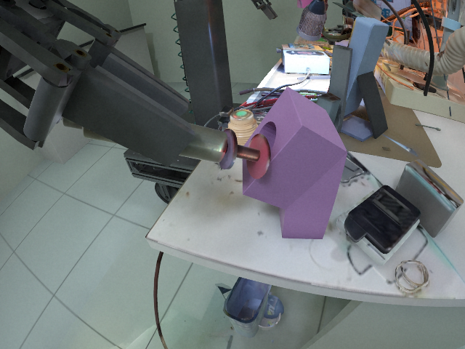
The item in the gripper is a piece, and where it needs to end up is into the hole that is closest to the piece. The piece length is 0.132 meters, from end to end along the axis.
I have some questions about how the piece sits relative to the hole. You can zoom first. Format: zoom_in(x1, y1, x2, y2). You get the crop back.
zoom_in(180, 90, 310, 220)
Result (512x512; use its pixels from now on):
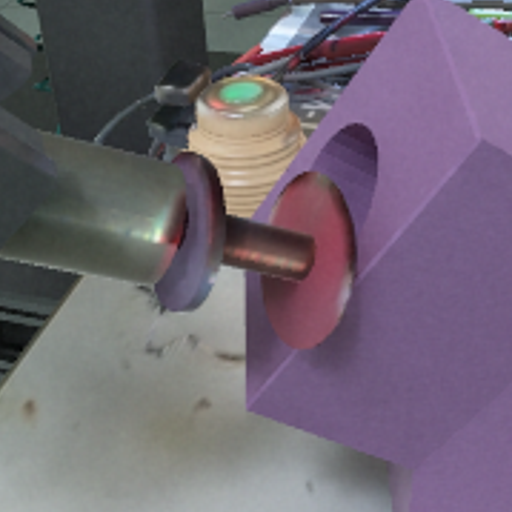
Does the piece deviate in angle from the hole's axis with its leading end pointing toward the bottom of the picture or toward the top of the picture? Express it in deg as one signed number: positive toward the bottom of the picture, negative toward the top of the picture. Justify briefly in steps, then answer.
Leading end at (314, 260)
30 mm back along its center line: (150, 222)
If it were straight, that would be at (153, 190)
The difference has a component of 29.0 px toward the bottom of the picture
At about 6.39 px/mm, that's 29.0 / 6.39 = 4.5 mm
Its back end leans asin(4.5 / 30) = 9° that way, so its leading end points toward the top of the picture
Answer: -9
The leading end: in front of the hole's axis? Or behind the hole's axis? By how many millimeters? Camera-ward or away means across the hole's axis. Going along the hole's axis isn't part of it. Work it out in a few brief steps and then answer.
Leading end at (314, 260), hole at (332, 198)
Gap along the axis ≈ 2.9 mm
Pushed straight in, it lands at (329, 266)
Its miss has a component of 24.9 px toward the viewer
Scale that way ≈ 2.27 px/mm
Offset = 24.9 / 2.27 = 11.0 mm
Answer: 11.0 mm in front
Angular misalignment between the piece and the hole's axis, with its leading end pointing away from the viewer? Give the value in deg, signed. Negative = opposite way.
8
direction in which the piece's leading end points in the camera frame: [0.89, 0.16, 0.42]
